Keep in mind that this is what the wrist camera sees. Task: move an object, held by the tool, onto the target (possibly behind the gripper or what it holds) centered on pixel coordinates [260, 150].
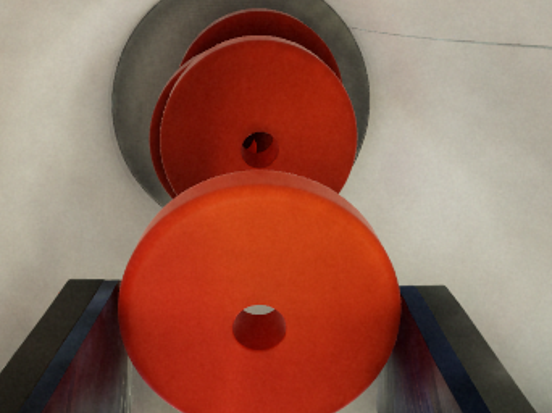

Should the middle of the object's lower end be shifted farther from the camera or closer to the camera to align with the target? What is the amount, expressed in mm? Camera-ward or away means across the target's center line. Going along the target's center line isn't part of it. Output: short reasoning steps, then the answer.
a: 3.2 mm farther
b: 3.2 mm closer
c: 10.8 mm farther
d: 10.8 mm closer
Leading end at (258, 293), target at (260, 150)
Gap along the axis ≈ 31.6 mm
Pushed straight on, it lands at (248, 207)
Its miss has a component of 54.1 px farther from the camera
Scale that way ≈ 5.01 px/mm
Offset = 54.1 / 5.01 = 10.8 mm
Final answer: d
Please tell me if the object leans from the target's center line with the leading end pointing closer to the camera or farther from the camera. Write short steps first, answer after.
Leading end at (258, 293)
10 mm back along its center line: (259, 329)
If it were straight, that would be at (263, 334)
The difference has a component of 5.6 px closer to the camera
At about 6.24 px/mm, that's 5.6 / 6.24 = 0.9 mm
Its rear end leans asin(0.9 / 10) = 5° that way, so its leading end points farther from the camera
Final answer: Farther
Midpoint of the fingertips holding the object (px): (257, 342)
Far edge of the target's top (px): (273, 238)
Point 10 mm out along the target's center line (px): (263, 168)
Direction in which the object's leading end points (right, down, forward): [0.00, -0.45, 0.89]
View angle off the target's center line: 18°
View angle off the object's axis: 28°
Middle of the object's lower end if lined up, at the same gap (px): (275, 222)
